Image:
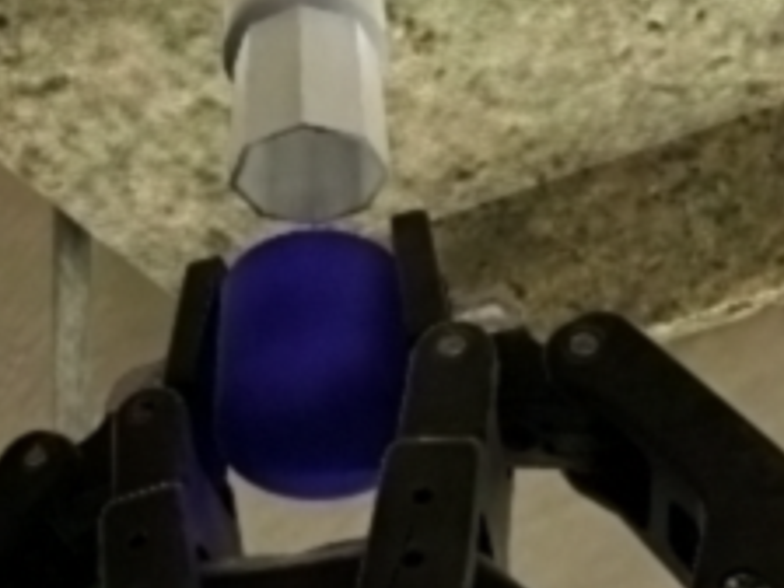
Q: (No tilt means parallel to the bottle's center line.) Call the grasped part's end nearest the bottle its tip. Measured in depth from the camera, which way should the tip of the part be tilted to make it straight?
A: Toward the camera
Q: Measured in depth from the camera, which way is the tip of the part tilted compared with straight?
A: Away from the camera
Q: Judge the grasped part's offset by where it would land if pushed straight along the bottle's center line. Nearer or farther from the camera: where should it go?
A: nearer
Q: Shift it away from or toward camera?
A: Toward
